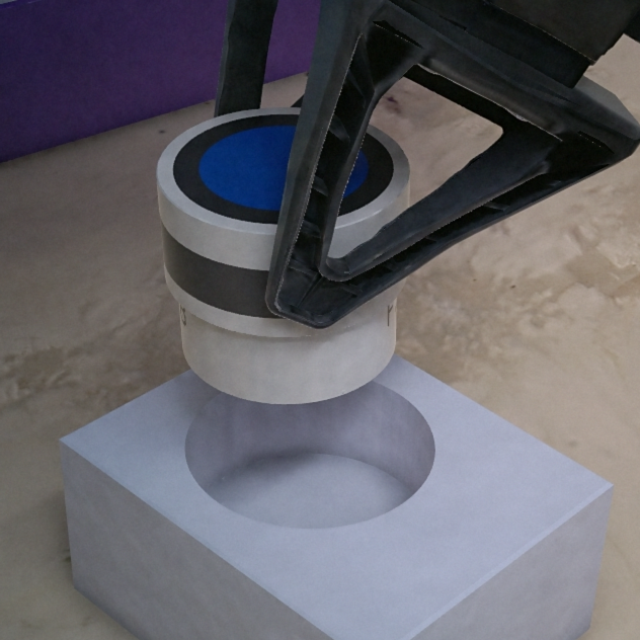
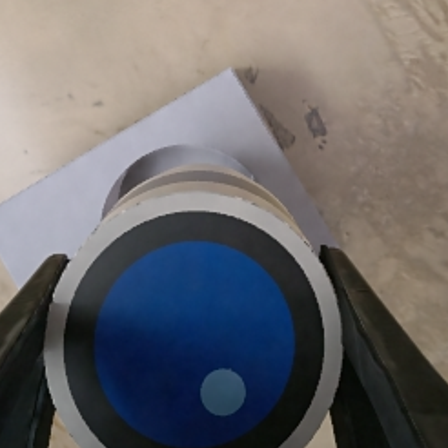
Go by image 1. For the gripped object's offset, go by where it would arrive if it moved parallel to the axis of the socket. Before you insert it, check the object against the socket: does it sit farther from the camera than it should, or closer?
Farther
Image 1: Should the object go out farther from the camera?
No
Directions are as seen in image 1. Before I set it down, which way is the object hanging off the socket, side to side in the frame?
Left
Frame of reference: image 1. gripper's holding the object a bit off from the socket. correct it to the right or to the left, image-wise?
to the right
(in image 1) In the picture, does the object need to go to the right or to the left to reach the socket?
It needs to go to the right.
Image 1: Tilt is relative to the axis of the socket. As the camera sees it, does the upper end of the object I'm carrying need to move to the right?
Yes
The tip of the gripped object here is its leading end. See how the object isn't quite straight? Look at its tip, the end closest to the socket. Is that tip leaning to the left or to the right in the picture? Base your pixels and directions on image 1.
Right
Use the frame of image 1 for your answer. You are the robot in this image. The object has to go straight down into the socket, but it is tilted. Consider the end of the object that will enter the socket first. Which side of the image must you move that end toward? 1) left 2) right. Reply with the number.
1
